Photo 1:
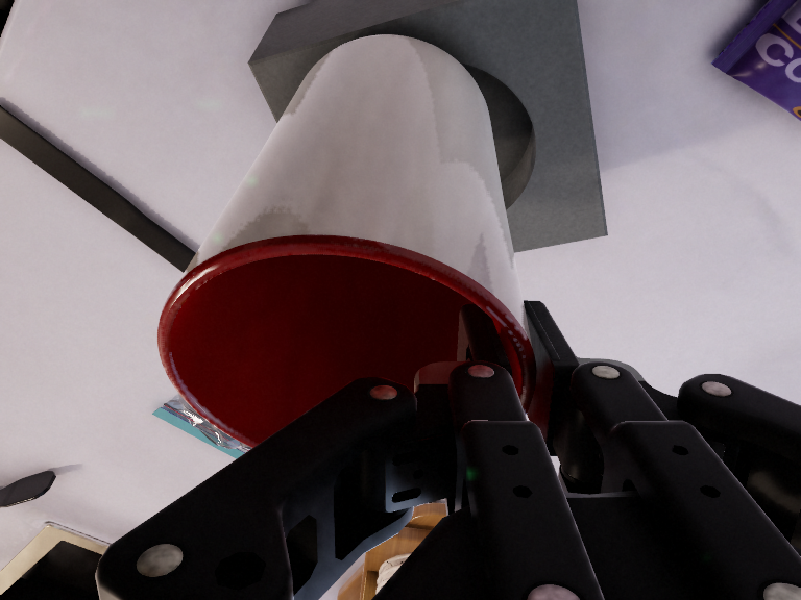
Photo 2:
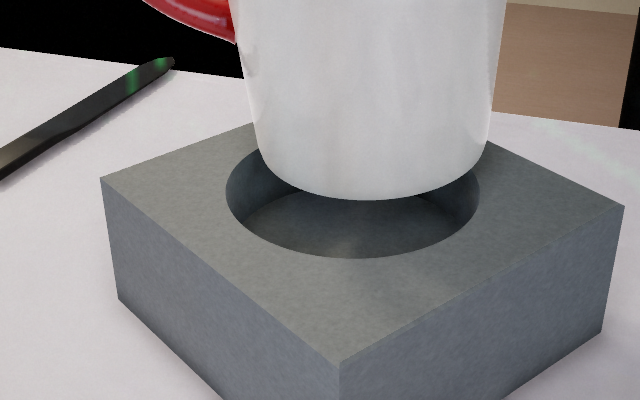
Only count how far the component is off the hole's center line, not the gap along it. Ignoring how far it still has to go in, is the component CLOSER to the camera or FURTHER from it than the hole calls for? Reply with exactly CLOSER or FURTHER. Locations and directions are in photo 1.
CLOSER
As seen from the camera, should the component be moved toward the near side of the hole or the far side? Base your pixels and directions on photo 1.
far
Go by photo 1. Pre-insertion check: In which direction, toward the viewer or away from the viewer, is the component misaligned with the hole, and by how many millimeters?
Toward the viewer, 11.2 mm
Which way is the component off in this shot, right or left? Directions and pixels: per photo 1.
It's off to the left.
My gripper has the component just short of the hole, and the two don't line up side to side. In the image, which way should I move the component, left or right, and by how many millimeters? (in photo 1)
Right, 16.5 mm
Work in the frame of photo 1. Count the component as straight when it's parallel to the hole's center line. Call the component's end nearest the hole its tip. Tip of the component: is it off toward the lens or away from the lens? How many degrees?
Toward the lens, 3°
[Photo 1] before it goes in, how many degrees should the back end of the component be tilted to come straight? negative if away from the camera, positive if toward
+3°
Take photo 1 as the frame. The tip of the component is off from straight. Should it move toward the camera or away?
away
